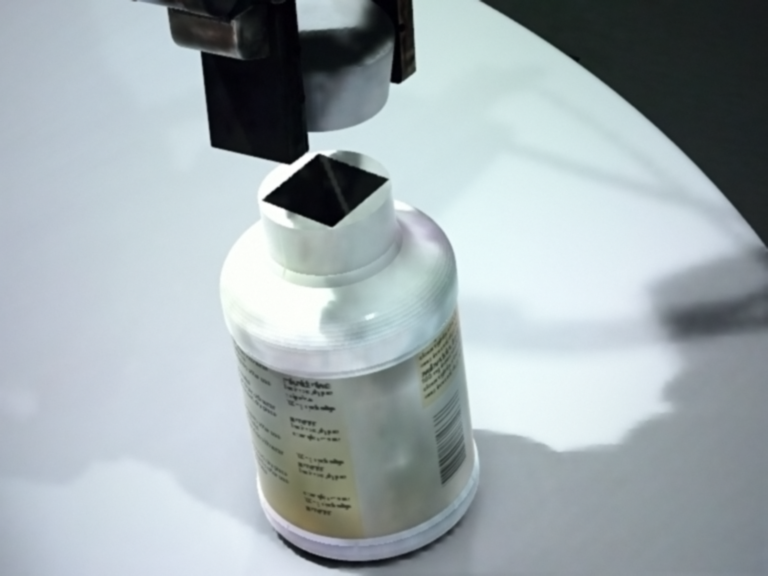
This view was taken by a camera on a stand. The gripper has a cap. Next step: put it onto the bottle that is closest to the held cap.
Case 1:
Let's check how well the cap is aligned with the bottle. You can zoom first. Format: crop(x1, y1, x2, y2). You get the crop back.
crop(100, 0, 420, 320)
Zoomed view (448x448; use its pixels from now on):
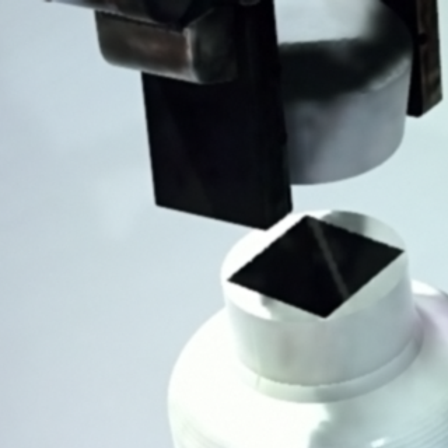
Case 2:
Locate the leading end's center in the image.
(280, 117)
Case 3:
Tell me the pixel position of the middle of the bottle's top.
(314, 265)
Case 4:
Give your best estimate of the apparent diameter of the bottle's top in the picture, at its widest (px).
188 px
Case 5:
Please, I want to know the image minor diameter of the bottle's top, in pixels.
109 px
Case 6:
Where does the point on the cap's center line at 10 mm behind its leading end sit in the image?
(285, 63)
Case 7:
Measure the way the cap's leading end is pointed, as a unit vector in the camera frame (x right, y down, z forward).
[-0.09, 0.80, 0.59]
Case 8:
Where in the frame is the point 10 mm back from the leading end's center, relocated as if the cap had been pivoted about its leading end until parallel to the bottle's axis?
(272, 64)
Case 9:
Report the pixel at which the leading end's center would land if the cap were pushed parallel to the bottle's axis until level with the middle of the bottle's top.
(303, 266)
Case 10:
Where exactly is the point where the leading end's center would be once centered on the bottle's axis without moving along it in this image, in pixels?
(291, 116)
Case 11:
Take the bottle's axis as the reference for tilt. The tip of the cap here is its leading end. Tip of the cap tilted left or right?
Left
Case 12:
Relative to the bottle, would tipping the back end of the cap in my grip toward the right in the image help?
No
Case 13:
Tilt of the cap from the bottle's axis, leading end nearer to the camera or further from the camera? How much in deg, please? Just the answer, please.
nearer, 1 degree
